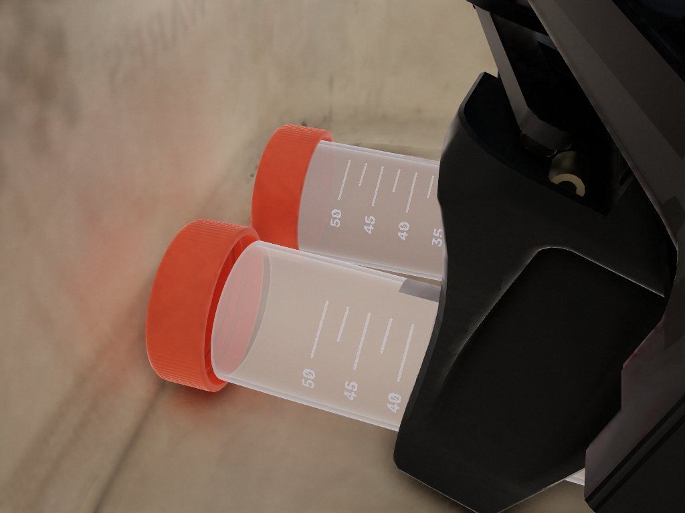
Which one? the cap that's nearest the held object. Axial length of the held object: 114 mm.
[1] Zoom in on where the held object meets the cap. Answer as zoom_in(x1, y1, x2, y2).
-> zoom_in(90, 160, 410, 480)
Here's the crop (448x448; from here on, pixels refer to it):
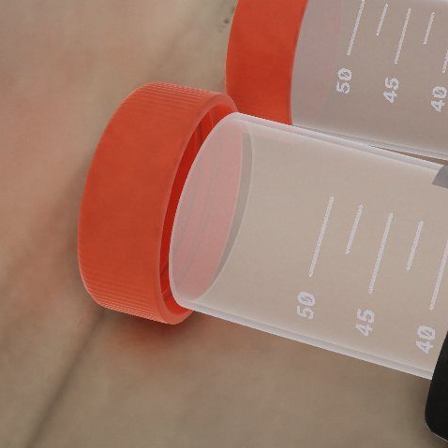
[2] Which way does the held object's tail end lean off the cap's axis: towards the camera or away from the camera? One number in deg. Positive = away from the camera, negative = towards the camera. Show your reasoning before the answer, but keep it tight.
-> If it were straight, the held object would be seen about 73° from end-on
It's seen about 71° from end-on
Its tail end leans 73 - 71 = 2° towards the camera, so its leading end points away from the camera
=> -2
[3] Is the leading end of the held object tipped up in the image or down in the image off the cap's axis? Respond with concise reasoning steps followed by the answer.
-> Leading end at (214, 209)
30 mm back along its center line: (408, 263)
If it were straight, that would be at (411, 252)
The difference has a component of 10.8 px down in the image
At about 7.03 px/mm, that's 10.8 / 7.03 = 1.5 mm
Its tail end leans asin(1.5 / 30) = 3° that way, so its leading end points up in the image
=> Up
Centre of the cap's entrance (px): (203, 208)
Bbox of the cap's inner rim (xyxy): [159, 104, 240, 313]
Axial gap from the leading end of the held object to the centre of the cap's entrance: 1.8 mm
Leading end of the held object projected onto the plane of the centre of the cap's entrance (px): (203, 207)
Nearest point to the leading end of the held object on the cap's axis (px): (214, 211)
